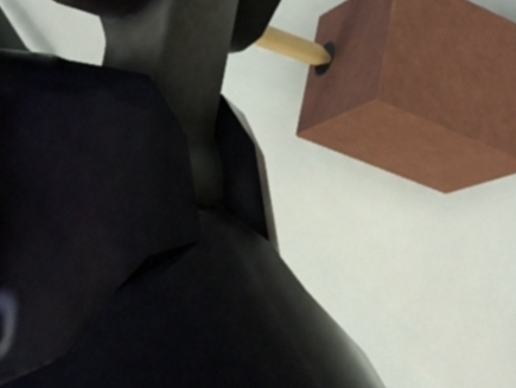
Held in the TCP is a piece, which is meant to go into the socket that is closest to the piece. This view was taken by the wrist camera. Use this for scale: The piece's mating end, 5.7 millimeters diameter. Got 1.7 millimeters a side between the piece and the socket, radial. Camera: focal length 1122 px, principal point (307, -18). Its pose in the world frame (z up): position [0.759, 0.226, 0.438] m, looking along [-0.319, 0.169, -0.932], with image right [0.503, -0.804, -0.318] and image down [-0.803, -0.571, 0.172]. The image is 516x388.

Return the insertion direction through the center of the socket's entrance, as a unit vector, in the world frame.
[0.00, -0.83, -0.55]
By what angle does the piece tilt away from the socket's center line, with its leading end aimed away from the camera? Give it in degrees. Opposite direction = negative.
21
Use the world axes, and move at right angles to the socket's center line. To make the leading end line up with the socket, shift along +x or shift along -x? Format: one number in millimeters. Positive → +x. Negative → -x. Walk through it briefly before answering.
Move down in the image ≈ 0.3 mm, along [-0.92, -0.22, 0.33]
Move farther from the camera ≈ 5.0 mm, along [-0.40, 0.51, -0.76]
x: 0.3 × -0.92 + 5.0 × -0.4 = -2.3 mm
Answer: -2.3
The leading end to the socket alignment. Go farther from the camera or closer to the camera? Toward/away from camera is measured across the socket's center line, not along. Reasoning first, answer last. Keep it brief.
Leading end at (328, 59), socket at (324, 59)
Gap along the axis ≈ 1.4 mm
Pushed straight in, it lands at (332, 60)
Its miss has a component of 8.1 px closer to the camera
Scale that way ≈ 1.61 px/mm
Offset = 8.1 / 1.61 = 5.0 mm
Answer: Farther
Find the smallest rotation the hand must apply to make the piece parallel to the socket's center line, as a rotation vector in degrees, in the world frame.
[-20, -4, 5]
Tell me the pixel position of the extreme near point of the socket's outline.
(331, 61)
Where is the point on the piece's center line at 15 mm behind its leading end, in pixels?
(288, 44)
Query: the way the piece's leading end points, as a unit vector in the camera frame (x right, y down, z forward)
[0.67, 0.28, 0.69]
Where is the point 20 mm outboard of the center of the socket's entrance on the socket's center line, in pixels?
(258, 31)
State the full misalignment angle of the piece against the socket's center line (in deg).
21°
